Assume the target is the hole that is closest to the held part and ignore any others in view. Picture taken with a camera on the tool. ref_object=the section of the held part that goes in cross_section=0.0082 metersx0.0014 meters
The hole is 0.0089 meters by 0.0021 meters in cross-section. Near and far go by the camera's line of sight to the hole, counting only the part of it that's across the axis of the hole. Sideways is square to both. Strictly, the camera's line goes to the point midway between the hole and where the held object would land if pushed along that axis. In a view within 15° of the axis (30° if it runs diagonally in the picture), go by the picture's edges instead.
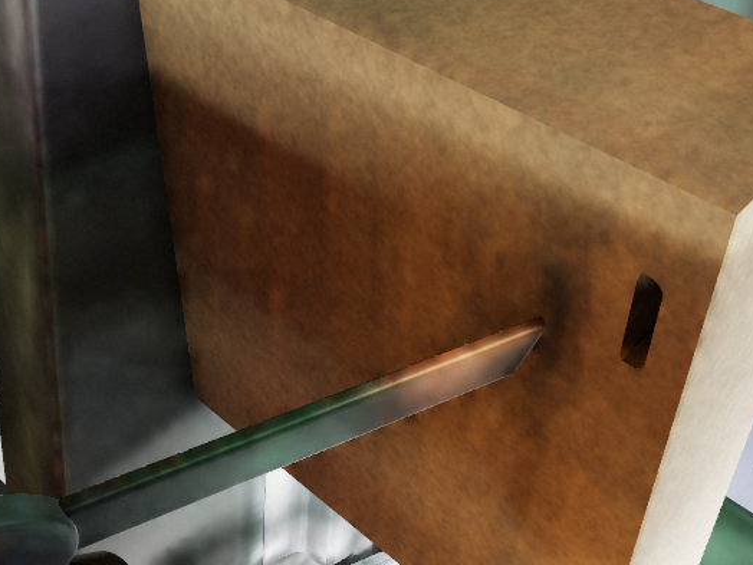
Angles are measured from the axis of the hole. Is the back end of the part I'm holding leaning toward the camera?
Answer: No.
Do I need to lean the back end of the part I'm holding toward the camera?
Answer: Yes.
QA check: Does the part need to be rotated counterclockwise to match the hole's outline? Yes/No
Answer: Yes
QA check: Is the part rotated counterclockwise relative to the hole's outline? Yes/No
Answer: No
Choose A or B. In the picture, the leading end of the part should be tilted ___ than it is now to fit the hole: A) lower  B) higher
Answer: B
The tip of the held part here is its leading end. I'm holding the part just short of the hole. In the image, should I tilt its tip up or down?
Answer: Up
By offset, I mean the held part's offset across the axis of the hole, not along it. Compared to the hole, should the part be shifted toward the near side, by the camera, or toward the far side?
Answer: Toward the near side, 8 mm.
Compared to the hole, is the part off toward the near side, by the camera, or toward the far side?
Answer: Toward the far side, 8 mm.
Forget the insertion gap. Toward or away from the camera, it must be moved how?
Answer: Toward the camera
